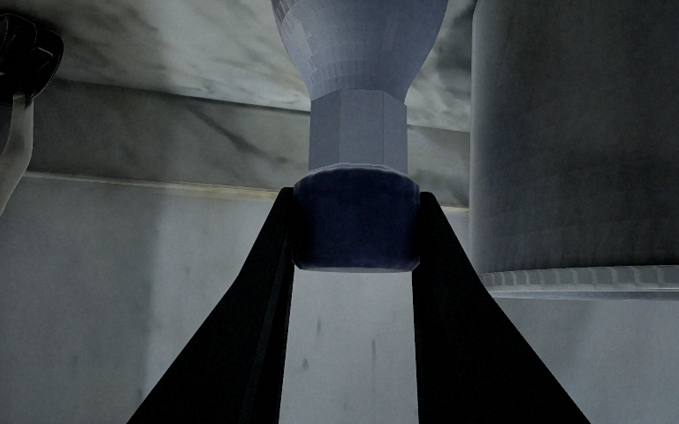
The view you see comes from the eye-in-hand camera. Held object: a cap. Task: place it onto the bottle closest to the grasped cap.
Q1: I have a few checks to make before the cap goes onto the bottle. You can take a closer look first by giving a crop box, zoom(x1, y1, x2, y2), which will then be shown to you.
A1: zoom(260, 90, 460, 290)
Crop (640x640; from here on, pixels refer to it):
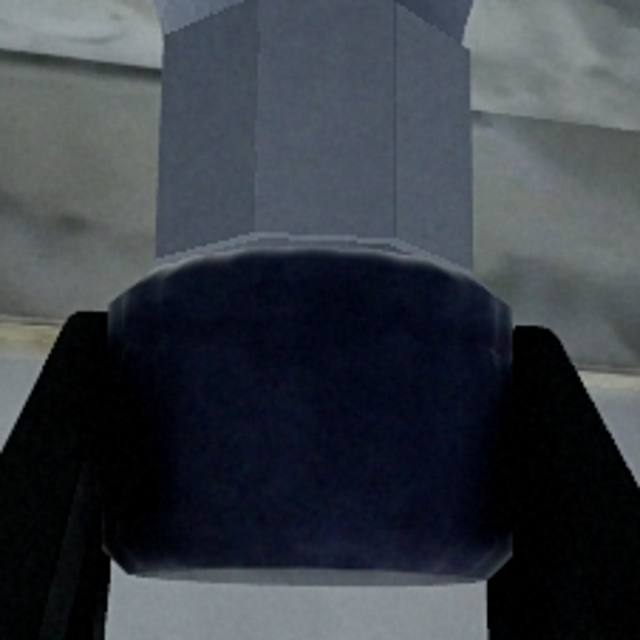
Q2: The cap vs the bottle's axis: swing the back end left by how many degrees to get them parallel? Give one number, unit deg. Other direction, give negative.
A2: 0
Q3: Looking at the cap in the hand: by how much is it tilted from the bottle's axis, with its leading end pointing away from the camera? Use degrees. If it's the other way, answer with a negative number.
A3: -1
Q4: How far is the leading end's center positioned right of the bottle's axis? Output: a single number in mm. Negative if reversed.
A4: 0
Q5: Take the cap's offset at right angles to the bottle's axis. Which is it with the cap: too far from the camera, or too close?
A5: Too close to the camera, 4 mm.
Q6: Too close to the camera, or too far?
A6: Too close.
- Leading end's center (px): (309, 297)
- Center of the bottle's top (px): (308, 284)
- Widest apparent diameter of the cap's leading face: 387 px
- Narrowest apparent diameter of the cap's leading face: 101 px
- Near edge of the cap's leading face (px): (310, 239)
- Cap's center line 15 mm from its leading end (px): (306, 470)
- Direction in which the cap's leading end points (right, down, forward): [0.02, -0.98, 0.19]
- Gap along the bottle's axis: 2 mm
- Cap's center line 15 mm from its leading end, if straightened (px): (306, 470)
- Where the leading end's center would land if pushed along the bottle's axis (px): (309, 270)
